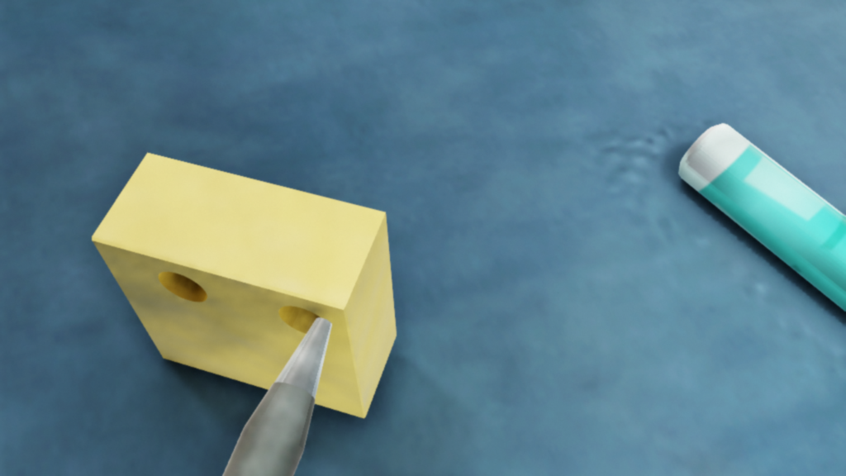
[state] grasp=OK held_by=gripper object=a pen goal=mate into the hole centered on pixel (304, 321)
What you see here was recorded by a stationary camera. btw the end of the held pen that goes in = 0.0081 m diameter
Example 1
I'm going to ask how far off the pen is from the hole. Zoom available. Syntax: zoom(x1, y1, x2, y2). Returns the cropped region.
zoom(180, 156, 500, 476)
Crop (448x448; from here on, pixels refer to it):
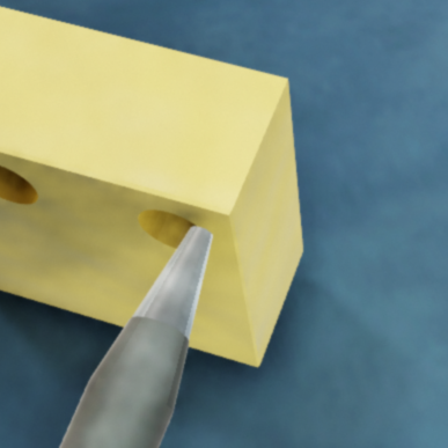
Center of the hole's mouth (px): (173, 231)
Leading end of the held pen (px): (201, 232)
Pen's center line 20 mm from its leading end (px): (134, 389)
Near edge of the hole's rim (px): (180, 216)
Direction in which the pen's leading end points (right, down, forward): [0.30, -0.80, 0.51]
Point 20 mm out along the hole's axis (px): (107, 377)
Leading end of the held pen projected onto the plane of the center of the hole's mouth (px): (209, 214)
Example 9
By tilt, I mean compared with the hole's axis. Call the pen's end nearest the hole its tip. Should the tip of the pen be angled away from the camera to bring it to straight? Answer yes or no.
yes
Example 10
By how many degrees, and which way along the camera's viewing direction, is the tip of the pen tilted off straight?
2° toward the camera
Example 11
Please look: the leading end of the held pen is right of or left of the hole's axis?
Right
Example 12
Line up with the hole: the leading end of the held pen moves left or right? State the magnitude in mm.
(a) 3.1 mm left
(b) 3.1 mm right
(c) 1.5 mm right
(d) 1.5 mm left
a
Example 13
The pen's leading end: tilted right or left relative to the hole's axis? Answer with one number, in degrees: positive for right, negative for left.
-1
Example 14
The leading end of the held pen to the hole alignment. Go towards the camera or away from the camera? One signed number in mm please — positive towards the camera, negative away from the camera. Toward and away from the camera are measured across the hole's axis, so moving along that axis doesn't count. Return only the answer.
-8.4
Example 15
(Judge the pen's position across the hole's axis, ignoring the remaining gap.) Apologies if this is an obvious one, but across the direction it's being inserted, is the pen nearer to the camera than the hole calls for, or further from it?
nearer
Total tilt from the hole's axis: 2 degrees
